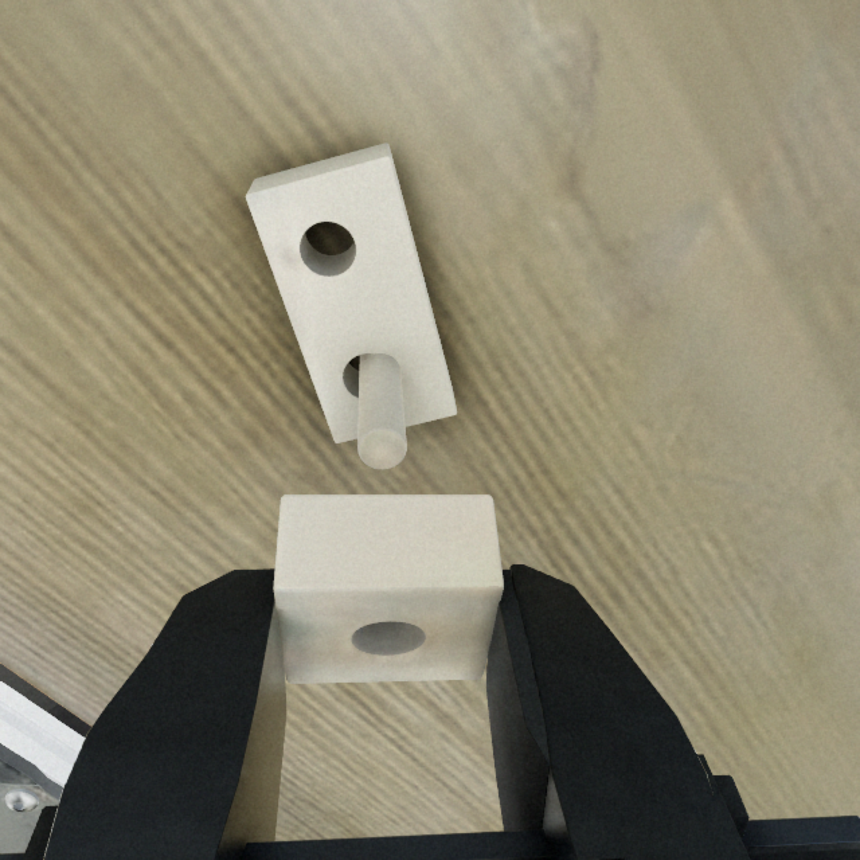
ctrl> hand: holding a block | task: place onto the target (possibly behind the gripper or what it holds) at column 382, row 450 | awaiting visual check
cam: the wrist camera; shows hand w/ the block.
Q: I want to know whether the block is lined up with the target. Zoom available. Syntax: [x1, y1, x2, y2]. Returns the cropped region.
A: [210, 360, 570, 720]
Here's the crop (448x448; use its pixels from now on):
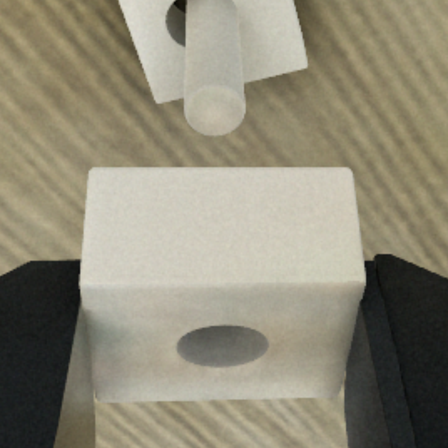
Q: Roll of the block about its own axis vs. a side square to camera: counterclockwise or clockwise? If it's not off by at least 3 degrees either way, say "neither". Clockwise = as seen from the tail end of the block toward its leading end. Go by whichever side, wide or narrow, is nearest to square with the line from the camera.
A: neither
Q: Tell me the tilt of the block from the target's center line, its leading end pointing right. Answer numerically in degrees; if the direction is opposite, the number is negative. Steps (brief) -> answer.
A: Leading end at (219, 234)
10 mm back along its center line: (220, 307)
If it were straight, that would be at (220, 288)
The difference has a component of 0.8 px left
At about 8.7 px/mm, that's 0.8 / 8.7 = 0.1 mm
Its tail end leans asin(0.1 / 10) = 1° that way, so its leading end points right
Answer: +1
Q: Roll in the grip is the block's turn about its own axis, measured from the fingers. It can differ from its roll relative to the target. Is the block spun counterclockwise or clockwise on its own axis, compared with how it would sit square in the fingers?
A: clockwise
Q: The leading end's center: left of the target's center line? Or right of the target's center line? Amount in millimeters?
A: right, 0.1 mm
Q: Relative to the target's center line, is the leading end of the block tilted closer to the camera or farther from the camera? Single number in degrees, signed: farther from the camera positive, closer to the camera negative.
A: -20
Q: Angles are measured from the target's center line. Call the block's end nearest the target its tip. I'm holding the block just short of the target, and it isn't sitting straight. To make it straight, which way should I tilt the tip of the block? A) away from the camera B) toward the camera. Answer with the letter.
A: A
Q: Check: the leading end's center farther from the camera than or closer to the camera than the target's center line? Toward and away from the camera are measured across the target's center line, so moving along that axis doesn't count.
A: closer
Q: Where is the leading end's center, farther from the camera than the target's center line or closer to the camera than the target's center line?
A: closer
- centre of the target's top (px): (215, 112)
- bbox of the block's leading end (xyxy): [85, 162, 355, 295]
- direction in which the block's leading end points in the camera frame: [-0.05, -0.76, 0.65]
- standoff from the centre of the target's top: 30.4 mm
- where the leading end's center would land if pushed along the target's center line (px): (215, 108)
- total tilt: 20 degrees
